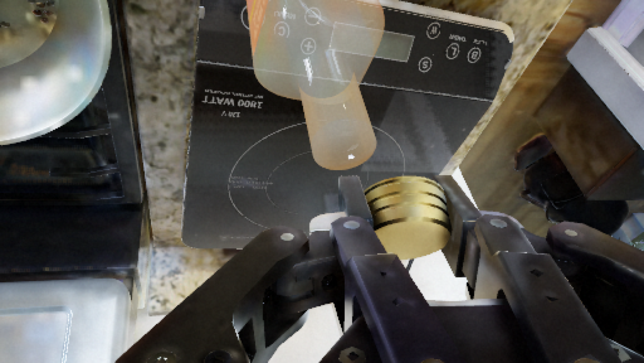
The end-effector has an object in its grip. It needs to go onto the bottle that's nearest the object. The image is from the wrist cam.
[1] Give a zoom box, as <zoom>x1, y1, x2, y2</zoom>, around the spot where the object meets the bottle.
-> <zoom>250, 10, 500, 260</zoom>
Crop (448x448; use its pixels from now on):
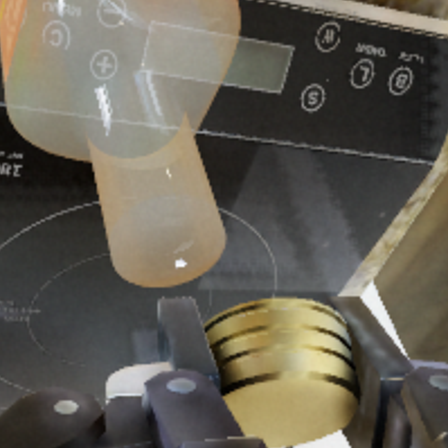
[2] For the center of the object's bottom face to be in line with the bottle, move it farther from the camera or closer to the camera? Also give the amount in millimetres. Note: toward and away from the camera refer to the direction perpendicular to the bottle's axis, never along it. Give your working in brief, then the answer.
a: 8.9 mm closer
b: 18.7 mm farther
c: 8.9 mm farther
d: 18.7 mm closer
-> Leading end at x=268, y=341, bottle at x=168, y=249
Gap along the axis ≈ 23.4 mm
Pushed straight on, it lands at x=239, y=255
Its miss has a component of 26.6 px farther from the camera
Scale that way ≈ 2.99 px/mm
Offset = 26.6 / 2.99 = 8.9 mm
So: a
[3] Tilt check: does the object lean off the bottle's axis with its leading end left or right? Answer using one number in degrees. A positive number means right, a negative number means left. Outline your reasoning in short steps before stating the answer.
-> Leading end at x=268, y=341
10 mm back along its center line: x=275, y=385
If it were straight, that would be at x=282, y=383
The difference has a component of 7.7 px left
At about 5.23 px/mm, that's 7.7 / 5.23 = 1.5 mm
Its rear end leans asin(1.5 / 10) = 9° that way, so its leading end points right
So: 9
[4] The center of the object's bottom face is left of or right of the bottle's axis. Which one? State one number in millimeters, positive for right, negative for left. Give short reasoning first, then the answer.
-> Leading end at x=268, y=341, bottle at x=168, y=249
Gap along the axis ≈ 23.4 mm
Pushed straight on, it lands at x=239, y=255
Its miss has a component of 66.0 px right
Scale that way ≈ 4.66 px/mm
Offset = 66.0 / 4.66 = 14.2 mm
So: 14.2
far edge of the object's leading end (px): x=277, y=377
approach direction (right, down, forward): [-0.16, -0.78, 0.61]
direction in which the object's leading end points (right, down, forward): [-0.03, -0.82, 0.57]
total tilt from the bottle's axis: 9°
